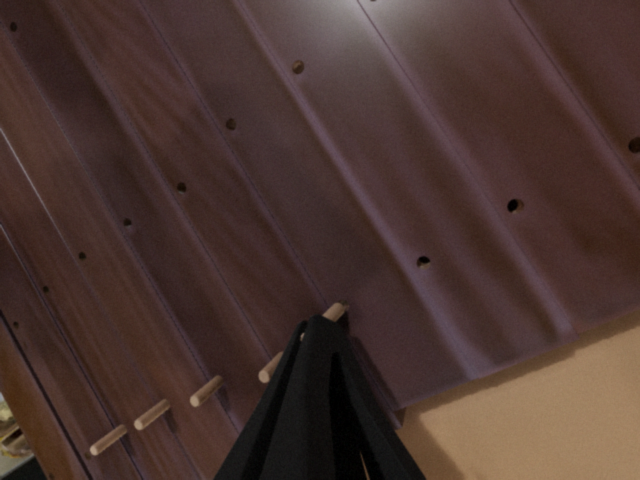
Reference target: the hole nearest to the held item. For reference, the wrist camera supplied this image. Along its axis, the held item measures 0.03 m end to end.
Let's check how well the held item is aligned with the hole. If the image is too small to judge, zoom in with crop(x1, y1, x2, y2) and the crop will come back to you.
crop(300, 250, 400, 350)
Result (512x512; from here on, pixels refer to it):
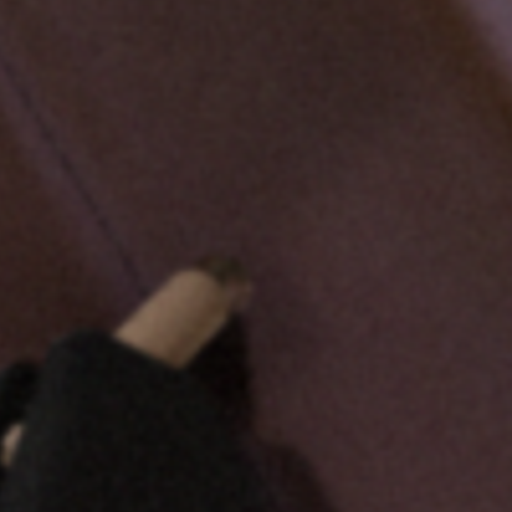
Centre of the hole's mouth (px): (220, 284)
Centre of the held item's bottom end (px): (201, 298)
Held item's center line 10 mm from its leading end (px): (151, 347)
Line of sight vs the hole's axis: 24 deg
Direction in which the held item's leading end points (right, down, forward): [0.44, -0.23, 0.87]
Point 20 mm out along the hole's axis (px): (149, 366)
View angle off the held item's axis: 34 deg
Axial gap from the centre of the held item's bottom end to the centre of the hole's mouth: 1.4 mm
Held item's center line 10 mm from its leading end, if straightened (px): (166, 337)
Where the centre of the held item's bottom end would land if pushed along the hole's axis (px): (205, 292)
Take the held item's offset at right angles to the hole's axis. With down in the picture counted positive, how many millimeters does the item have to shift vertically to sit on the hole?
-0.9 mm
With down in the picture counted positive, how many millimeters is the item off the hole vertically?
0.9 mm
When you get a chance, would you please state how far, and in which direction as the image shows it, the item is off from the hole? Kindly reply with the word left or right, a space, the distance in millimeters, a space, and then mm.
left 1.3 mm
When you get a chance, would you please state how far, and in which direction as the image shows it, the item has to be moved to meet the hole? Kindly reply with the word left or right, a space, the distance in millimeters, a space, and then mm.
right 1.3 mm
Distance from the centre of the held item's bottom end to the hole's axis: 1.6 mm
